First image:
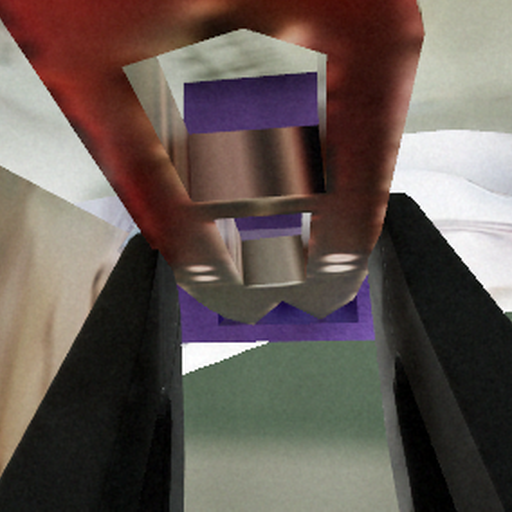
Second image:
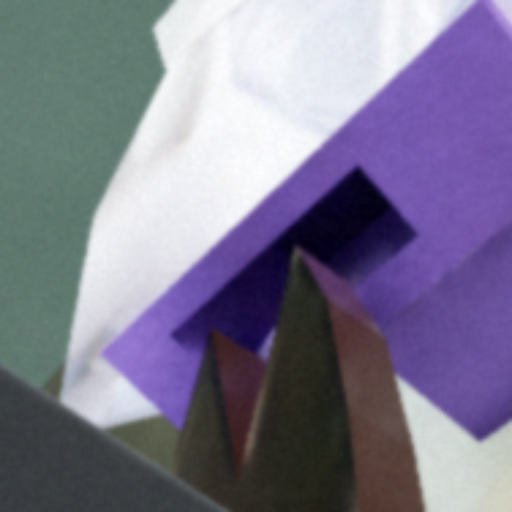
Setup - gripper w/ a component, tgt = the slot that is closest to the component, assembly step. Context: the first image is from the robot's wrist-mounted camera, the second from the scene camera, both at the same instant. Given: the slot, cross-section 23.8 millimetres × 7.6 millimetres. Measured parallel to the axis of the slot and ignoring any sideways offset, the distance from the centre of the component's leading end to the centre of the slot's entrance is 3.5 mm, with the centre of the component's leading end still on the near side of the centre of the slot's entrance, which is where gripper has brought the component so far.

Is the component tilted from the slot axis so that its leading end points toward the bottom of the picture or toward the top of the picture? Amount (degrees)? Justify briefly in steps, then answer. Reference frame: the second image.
Leading end at (280, 303)
20 mm back along its center line: (274, 487)
If it were straight, that would be at (204, 410)
The difference has a component of 85.7 px toward the bottom of the picture
At about 13.06 px/mm, that's 85.7 / 13.06 = 6.6 mm
Its rear end leans asin(6.6 / 20) = 19° that way, so its leading end points toward the top of the picture
So: up, 19 degrees
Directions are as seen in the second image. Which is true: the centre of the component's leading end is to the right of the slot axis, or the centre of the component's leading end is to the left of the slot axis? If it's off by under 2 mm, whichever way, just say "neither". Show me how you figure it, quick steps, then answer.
Leading end at (280, 303), slot at (289, 287)
Gap along the axis ≈ 3.5 mm
Pushed straight in, it lands at (290, 289)
Its miss has a component of 1.1 px to the right
Scale that way ≈ 11.22 px/mm
Offset = 1.1 / 11.22 = 0.1 mm
So: neither
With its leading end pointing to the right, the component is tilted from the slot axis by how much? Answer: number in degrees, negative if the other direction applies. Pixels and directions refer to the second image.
-11
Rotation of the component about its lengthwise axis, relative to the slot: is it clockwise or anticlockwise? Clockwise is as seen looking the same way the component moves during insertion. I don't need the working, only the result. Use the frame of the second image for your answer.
anticlockwise
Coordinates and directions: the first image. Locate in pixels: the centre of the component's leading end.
(284, 305)
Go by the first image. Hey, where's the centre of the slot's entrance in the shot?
(285, 302)
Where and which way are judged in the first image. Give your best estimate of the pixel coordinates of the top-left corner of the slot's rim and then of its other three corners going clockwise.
(215, 282), (355, 277), (358, 322), (218, 325)
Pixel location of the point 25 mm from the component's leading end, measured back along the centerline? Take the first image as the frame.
(277, 273)
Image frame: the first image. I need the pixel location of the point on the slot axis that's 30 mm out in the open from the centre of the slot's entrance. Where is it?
(265, 350)
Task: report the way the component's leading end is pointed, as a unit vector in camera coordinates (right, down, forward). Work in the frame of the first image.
[0.12, 0.32, 0.94]
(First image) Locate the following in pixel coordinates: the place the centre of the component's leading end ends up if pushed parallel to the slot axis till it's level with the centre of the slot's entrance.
(286, 301)
